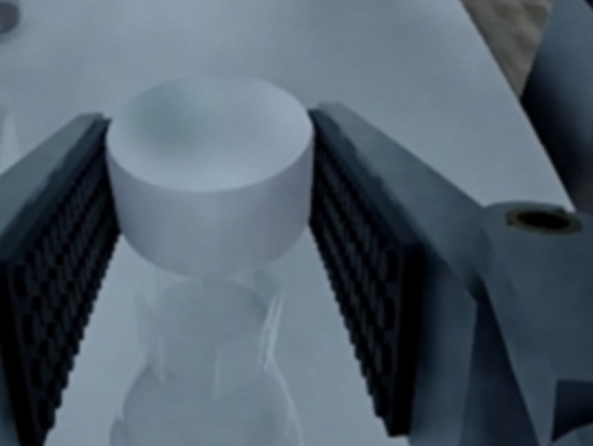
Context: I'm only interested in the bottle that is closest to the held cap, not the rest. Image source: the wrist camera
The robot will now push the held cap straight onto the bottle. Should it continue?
Not yet. Tilt the held cap's back end 5° right, pivoting on its leading end. Shift the held cap 4.0 mm to the near side. Then guide it straight on.
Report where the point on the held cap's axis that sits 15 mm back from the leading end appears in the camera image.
(209, 143)
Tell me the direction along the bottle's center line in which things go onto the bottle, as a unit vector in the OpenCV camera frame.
[-0.05, 0.62, 0.78]
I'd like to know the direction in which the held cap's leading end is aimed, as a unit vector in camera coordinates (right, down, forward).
[0.03, 0.64, 0.76]
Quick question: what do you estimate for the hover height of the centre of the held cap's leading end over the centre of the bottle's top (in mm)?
16.1 mm
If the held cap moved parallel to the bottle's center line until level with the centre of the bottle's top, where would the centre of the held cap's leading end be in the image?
(210, 275)
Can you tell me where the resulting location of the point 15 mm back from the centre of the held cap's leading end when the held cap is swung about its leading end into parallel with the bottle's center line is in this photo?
(217, 145)
